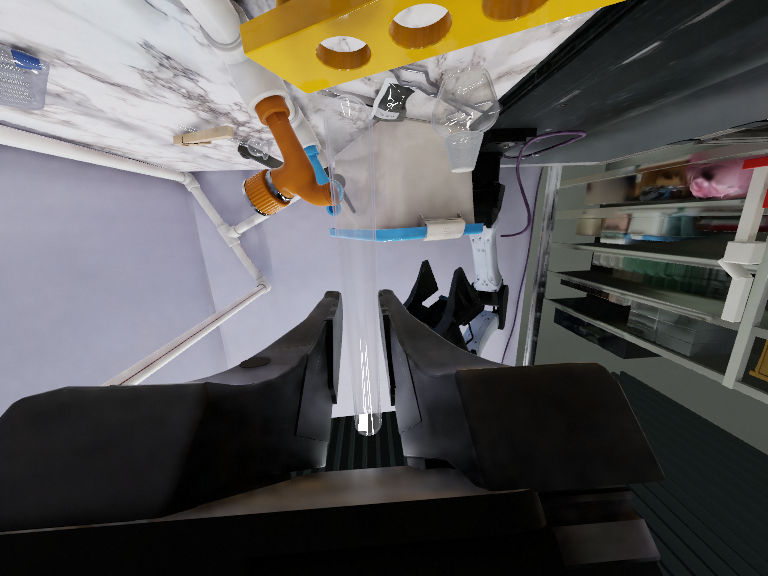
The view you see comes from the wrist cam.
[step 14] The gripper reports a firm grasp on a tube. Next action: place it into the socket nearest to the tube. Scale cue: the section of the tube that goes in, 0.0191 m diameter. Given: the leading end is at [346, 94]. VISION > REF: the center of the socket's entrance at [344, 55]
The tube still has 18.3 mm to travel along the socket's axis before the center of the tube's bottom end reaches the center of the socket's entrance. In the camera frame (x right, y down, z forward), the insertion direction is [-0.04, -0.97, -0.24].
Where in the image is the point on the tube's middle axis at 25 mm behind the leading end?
[351, 166]
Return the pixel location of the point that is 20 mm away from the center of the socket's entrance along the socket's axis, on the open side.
[348, 110]
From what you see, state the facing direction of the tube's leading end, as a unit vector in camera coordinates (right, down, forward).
[-0.01, -0.88, -0.48]
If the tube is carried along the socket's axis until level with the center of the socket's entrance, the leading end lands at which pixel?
[342, 37]
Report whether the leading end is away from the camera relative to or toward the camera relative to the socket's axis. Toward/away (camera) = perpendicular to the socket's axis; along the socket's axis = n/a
Toward
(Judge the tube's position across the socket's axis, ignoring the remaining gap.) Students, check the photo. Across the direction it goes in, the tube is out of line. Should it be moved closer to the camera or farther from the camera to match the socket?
Farther
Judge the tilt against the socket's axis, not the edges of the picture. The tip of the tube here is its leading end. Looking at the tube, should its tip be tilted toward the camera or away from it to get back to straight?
away
